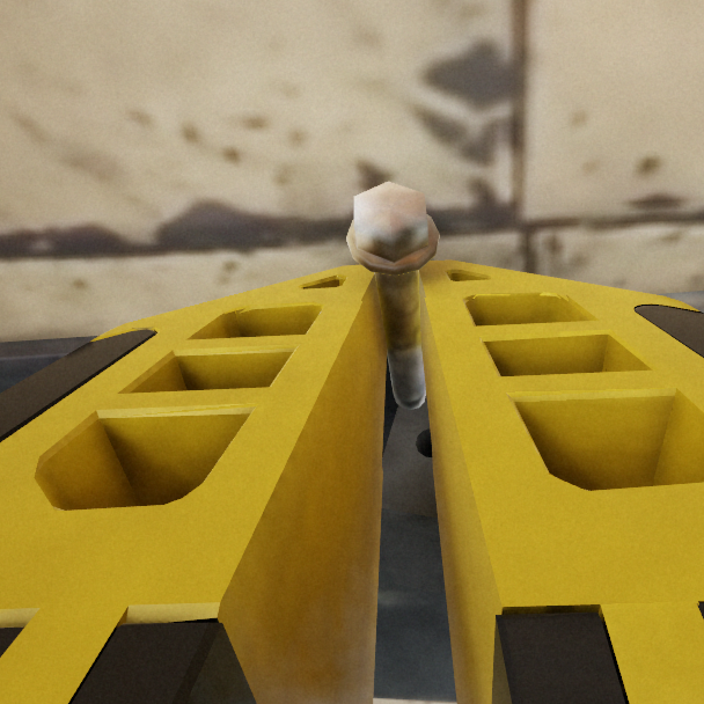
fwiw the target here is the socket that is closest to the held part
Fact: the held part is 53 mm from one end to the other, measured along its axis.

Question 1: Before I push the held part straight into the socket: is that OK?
Not yet. Swing the held part's tail end 3 deg left and 16 deg farther from the camera, pivoting on its leading end. Move the held part 2.3 mm right and 3.0 mm closer to the camera. Then slide it straight in.
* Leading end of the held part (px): (409, 394)
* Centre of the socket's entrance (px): (432, 442)
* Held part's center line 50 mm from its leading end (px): (391, 224)
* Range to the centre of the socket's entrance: 11.6 cm
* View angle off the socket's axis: 35 deg
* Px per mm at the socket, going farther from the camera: 4.5
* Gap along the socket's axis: 11.7 mm
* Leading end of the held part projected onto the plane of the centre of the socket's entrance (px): (418, 432)
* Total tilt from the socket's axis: 17 deg
